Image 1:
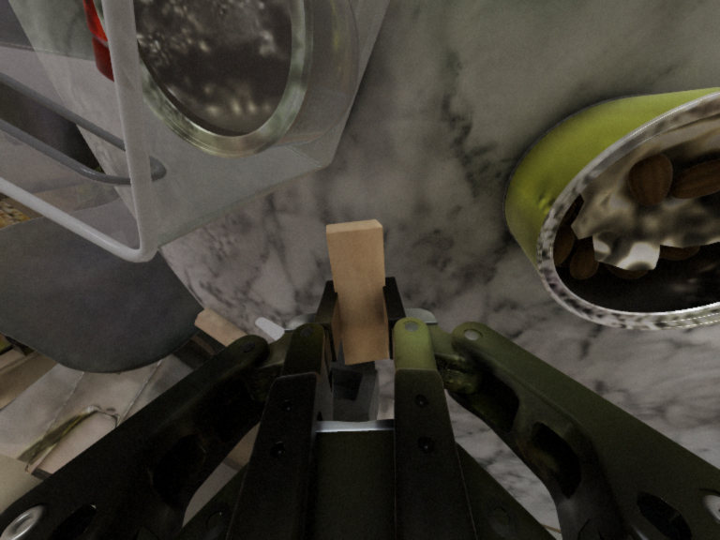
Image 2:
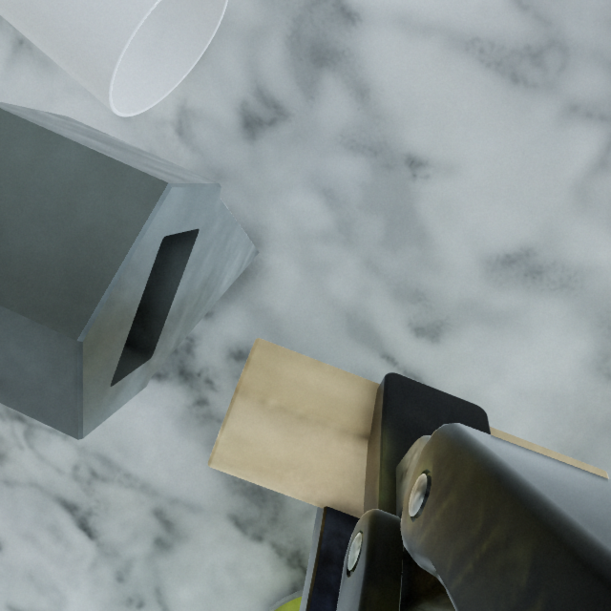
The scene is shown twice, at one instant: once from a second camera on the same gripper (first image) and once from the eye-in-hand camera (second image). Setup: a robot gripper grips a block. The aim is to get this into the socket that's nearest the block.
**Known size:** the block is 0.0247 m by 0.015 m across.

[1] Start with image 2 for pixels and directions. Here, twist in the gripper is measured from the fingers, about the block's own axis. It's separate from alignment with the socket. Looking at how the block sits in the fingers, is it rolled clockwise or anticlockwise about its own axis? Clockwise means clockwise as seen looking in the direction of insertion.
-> anticlockwise
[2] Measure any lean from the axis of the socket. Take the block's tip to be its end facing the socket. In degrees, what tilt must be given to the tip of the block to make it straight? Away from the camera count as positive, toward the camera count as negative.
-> +5.1°
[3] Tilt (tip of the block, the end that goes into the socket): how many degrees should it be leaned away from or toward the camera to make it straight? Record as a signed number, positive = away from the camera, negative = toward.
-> 5.1°
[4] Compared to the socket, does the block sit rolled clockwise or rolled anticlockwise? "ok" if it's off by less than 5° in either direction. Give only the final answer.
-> anticlockwise
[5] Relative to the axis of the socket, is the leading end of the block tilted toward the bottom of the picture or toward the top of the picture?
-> down
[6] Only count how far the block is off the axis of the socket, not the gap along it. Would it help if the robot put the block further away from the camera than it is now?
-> No
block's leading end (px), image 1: (365, 352)
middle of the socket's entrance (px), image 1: (337, 382)
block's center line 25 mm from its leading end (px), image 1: (362, 317)
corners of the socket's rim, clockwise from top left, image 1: (322, 365), (363, 373), (355, 401), (310, 391)
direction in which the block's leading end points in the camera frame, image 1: [0.08, 0.91, 0.41]
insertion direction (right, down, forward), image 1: [0.09, 0.85, 0.51]
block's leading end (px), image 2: (230, 402)
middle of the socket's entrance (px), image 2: (156, 304)
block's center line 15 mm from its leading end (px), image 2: (301, 428)
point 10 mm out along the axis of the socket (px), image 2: (208, 327)
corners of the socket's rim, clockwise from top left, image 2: (163, 236), (200, 228), (151, 357), (108, 388)
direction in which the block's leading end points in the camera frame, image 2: [-0.93, -0.36, -0.05]
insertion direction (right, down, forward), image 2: [-0.91, -0.41, 0.05]
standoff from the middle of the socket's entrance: 17.5 mm
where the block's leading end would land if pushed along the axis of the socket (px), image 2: (151, 365)
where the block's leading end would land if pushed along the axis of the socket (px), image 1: (367, 371)
